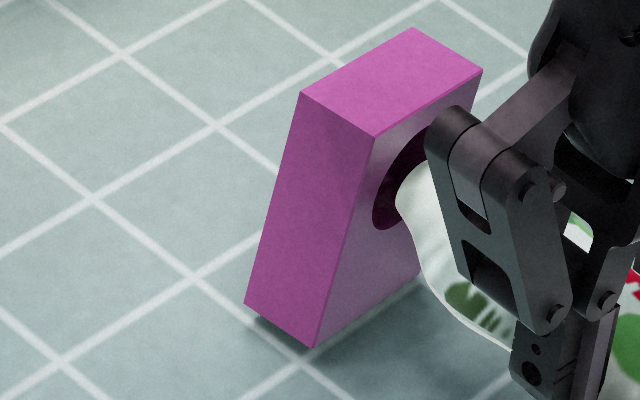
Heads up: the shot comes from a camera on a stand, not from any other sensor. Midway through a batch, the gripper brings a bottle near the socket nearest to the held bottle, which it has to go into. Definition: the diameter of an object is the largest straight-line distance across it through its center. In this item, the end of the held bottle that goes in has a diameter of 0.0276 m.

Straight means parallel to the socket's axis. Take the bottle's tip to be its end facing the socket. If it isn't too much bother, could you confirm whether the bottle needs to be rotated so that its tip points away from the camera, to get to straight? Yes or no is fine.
No

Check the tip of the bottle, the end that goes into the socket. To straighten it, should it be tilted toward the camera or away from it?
Toward the camera

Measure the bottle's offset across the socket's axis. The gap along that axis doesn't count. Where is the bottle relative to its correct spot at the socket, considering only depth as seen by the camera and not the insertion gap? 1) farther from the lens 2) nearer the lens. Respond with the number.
1

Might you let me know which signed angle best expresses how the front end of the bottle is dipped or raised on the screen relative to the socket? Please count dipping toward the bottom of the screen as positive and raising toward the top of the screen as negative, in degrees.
-7°

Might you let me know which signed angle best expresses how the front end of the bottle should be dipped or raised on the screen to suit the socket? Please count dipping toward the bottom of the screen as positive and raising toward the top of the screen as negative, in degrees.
+7°
